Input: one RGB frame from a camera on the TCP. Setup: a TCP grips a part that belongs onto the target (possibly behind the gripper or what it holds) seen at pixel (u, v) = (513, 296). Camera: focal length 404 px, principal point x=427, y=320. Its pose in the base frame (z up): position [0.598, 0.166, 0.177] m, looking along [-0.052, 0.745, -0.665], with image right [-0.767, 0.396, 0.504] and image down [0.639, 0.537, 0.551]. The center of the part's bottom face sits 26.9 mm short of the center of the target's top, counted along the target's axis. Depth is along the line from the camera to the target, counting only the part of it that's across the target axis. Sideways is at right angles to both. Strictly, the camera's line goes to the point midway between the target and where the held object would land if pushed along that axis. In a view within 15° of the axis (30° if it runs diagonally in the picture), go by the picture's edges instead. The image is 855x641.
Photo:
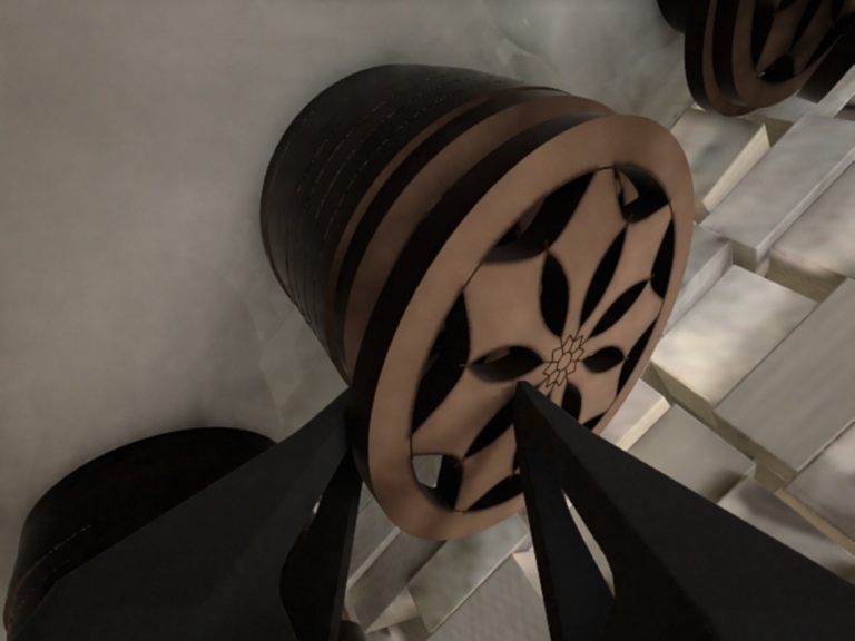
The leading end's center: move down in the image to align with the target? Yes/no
no

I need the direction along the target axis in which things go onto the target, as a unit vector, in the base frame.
[0.00, 0.00, -1.00]

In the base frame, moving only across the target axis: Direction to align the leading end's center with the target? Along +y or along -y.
+y

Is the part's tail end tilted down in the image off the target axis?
no

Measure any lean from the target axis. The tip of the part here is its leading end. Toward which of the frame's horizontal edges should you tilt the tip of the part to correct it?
Toward the top edge

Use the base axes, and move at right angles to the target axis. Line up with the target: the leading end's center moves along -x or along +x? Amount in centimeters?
-x, 0.97 cm

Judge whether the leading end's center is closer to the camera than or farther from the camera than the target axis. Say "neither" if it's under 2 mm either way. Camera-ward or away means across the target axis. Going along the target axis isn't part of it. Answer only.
closer

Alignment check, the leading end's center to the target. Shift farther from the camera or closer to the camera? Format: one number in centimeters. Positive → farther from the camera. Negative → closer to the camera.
0.86

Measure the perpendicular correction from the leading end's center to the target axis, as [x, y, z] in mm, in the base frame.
[-9.7, 6.2, 0.0]

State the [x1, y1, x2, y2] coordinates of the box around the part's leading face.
[350, 112, 665, 517]

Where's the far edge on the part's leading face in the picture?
x=601, y=393

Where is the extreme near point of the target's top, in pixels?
x=398, y=195

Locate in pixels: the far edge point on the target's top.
x=572, y=348

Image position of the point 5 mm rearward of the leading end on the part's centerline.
x=552, y=354

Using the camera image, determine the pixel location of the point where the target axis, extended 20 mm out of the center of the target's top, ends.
x=550, y=326

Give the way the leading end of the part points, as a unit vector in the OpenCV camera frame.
[-0.58, -0.42, 0.70]

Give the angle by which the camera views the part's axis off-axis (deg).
61 degrees

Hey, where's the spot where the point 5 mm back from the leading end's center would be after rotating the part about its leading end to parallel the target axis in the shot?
x=550, y=356

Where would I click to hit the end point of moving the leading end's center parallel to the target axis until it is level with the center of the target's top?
x=489, y=303

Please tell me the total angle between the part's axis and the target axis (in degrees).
9 degrees
